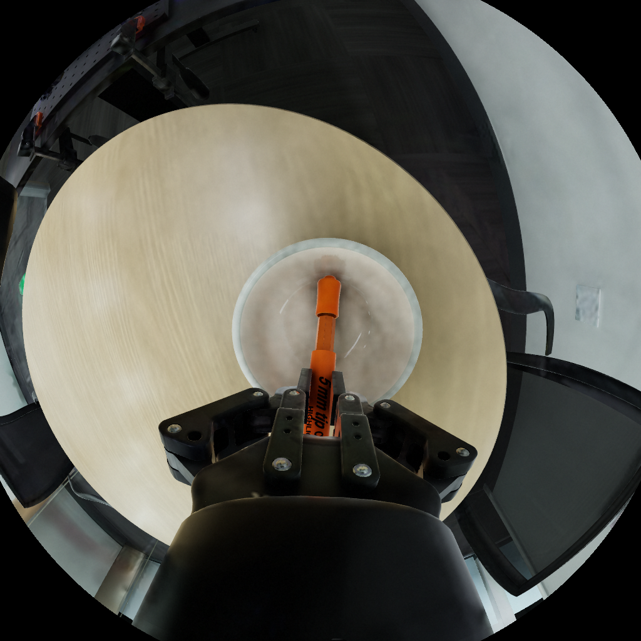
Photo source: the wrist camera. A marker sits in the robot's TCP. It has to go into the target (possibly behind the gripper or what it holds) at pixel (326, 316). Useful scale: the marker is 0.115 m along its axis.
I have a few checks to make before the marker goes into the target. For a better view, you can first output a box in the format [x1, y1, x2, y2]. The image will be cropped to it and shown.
[270, 290, 370, 390]
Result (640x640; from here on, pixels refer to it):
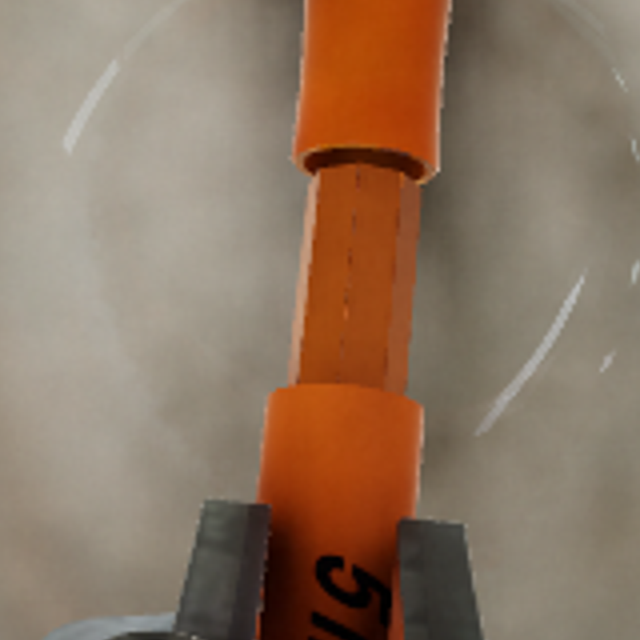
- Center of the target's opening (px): [364, 167]
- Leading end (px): [365, 187]
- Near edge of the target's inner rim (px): [366, 147]
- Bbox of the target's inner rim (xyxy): [302, 147, 426, 186]
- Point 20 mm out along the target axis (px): [351, 331]
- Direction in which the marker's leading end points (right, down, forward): [0.09, -0.92, 0.39]
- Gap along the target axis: 2 mm
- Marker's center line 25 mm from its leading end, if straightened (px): [348, 394]
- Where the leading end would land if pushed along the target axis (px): [366, 167]

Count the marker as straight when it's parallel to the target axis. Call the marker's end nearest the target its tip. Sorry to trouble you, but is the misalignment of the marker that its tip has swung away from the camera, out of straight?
Yes

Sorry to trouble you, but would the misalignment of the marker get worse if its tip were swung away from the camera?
Yes

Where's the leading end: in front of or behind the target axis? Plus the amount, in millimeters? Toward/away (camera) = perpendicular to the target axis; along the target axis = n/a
0 mm
